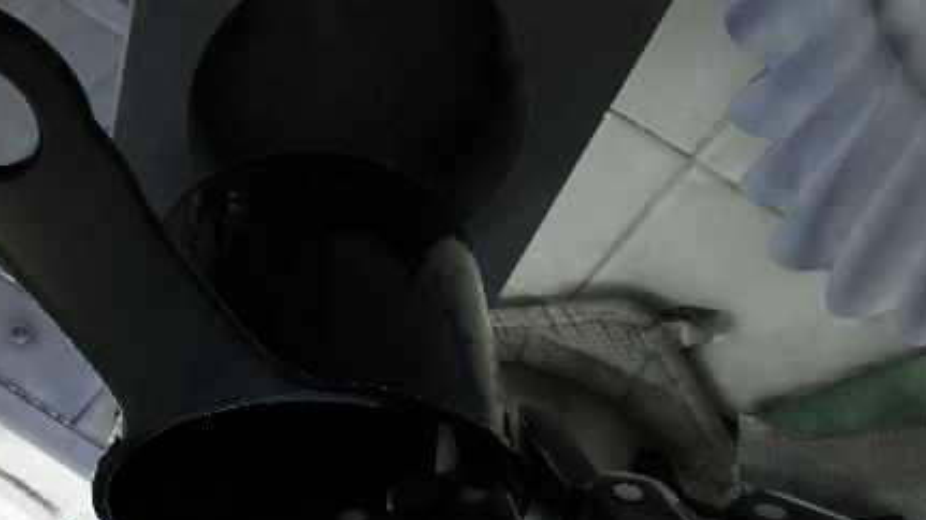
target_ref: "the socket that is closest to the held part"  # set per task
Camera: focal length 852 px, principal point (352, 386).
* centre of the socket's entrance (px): (360, 131)
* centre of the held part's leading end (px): (314, 271)
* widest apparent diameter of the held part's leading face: 313 px
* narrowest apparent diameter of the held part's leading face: 220 px
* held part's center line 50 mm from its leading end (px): (312, 466)
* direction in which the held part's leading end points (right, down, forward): [-0.02, -0.81, 0.59]
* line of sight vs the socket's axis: 31.3°
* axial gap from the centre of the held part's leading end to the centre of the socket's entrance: 17 mm
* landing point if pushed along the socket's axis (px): (307, 224)
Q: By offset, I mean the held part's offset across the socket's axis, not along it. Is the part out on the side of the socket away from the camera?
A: Yes
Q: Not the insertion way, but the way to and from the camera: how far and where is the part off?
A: 21 mm too far from the camera
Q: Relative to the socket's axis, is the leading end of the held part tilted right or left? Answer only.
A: right
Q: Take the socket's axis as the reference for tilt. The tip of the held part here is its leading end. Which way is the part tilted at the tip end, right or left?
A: Right
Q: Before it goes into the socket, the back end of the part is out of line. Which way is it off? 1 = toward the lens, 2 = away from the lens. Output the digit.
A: 2
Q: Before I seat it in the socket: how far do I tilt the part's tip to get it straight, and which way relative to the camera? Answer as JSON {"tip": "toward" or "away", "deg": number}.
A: {"tip": "away", "deg": 6.0}
